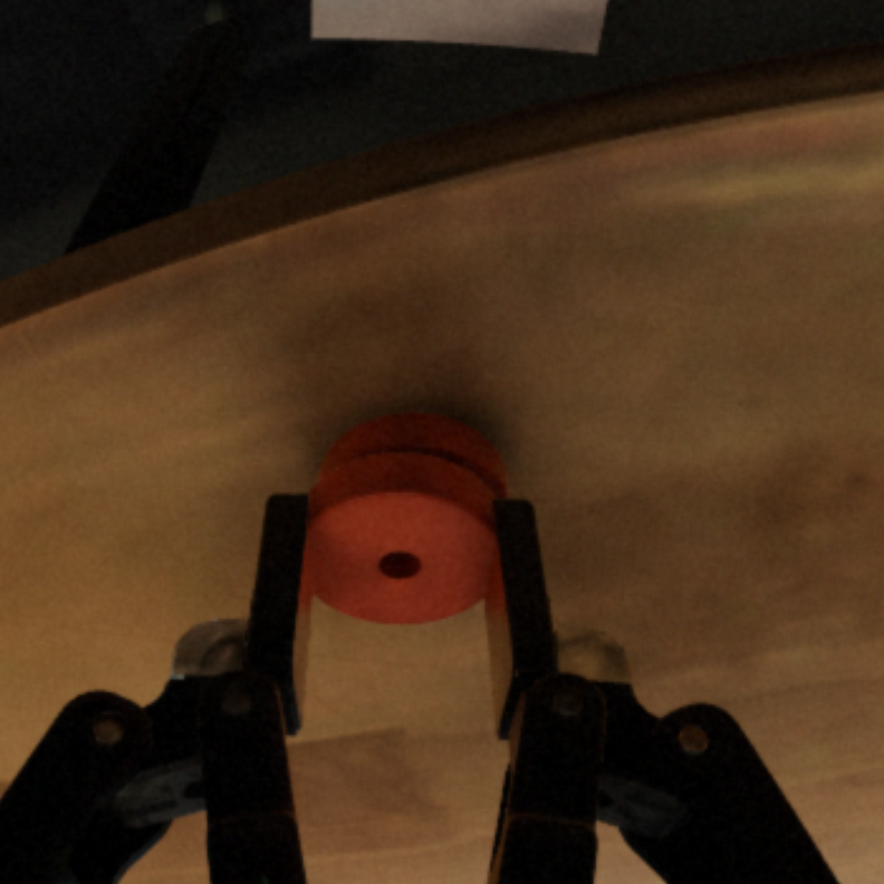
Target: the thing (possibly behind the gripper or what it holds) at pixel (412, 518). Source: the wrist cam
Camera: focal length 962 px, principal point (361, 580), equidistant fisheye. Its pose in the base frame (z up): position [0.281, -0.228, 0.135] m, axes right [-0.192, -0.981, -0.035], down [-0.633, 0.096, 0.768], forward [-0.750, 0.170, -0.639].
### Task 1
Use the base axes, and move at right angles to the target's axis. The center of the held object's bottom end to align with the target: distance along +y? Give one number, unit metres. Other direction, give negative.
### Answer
-0.0016
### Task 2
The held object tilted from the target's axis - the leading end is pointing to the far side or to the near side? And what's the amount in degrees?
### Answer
near side, 1 degree
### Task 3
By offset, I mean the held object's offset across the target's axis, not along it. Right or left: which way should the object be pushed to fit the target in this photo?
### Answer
It should be pushed to the right.
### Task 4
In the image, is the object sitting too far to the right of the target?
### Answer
No
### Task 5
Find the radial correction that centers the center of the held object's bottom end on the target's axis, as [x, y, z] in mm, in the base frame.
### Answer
[-4.0, -1.6, 0.0]
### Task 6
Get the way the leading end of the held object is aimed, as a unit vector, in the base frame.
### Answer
[0.02, 0.00, -1.00]
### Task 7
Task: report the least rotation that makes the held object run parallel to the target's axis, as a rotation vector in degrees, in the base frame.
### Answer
[0, 1, 0]
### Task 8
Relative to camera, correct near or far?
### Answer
Far
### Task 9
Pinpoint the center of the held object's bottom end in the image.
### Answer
(400, 522)
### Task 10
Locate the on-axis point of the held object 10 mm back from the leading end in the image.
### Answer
(400, 564)
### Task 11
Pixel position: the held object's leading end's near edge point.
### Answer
(400, 448)
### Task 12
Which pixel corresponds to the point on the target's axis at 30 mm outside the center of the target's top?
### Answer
(412, 648)
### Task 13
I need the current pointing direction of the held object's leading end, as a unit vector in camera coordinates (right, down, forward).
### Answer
[0.03, -0.78, 0.62]
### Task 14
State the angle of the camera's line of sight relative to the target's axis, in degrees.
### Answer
47 degrees
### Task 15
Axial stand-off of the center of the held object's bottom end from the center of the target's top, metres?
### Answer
0.0044 m
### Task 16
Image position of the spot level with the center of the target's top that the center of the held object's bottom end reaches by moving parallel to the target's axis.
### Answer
(400, 505)
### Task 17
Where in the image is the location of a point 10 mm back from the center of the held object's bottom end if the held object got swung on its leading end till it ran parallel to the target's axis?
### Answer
(400, 563)
